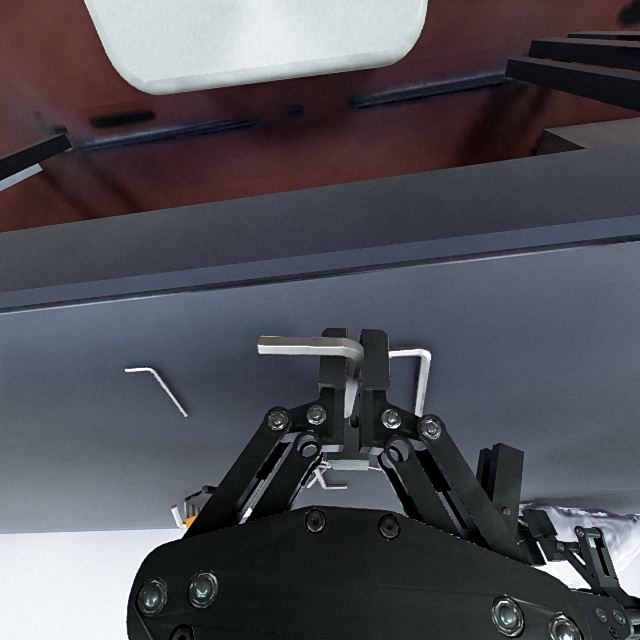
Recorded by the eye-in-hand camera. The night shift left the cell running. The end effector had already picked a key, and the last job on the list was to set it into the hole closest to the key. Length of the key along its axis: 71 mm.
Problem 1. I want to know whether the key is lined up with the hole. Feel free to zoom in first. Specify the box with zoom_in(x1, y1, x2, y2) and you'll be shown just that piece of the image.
zoom_in(300, 380, 400, 480)
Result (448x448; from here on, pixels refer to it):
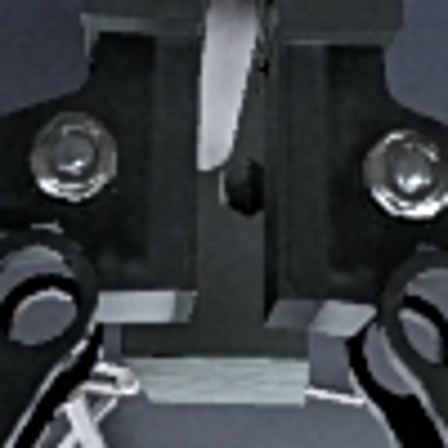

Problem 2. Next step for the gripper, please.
Tilt the key's rear end 5 deg left, pivoting on its leading end. Move the key 3.9 mm right and 2.7 mm up in the image. Then slide it straight in.
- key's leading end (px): (205, 144)
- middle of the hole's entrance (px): (248, 186)
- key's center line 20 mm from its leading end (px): (214, 87)
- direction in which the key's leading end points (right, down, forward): [0.03, 0.50, 0.86]
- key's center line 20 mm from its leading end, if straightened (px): (195, 85)
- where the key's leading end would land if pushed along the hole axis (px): (216, 210)
